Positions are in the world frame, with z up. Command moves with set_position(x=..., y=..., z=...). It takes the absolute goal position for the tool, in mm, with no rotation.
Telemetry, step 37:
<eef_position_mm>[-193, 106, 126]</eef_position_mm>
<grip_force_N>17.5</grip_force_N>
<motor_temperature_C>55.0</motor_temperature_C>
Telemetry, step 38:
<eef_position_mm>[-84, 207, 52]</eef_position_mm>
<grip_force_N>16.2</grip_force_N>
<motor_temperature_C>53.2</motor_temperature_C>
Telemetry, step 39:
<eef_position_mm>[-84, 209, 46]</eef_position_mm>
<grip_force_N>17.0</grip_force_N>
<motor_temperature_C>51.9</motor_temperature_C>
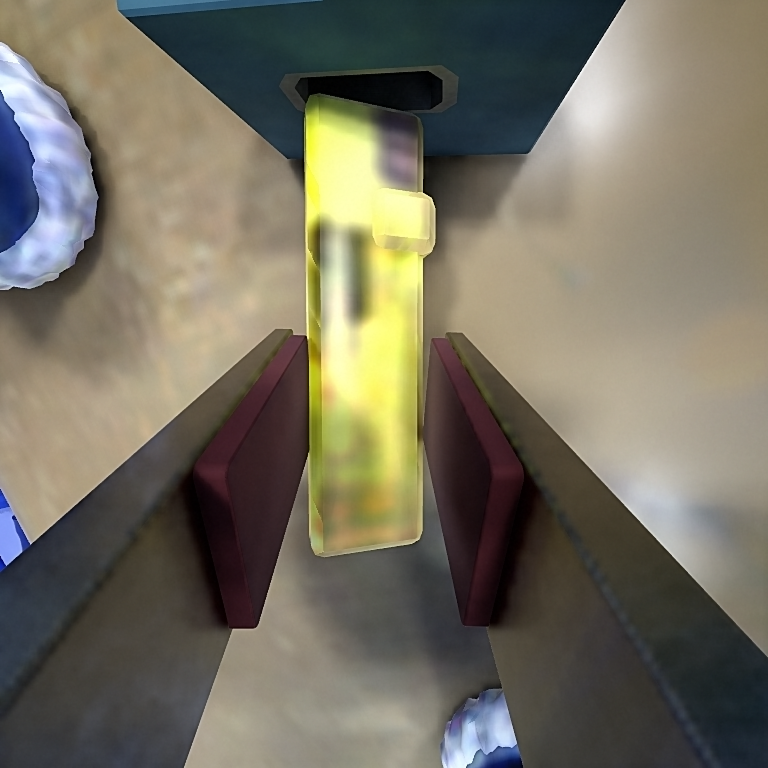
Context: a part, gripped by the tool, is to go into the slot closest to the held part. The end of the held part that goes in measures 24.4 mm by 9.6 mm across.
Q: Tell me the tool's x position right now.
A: -84 mm

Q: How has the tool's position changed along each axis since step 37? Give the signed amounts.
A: [109, 103, -80]
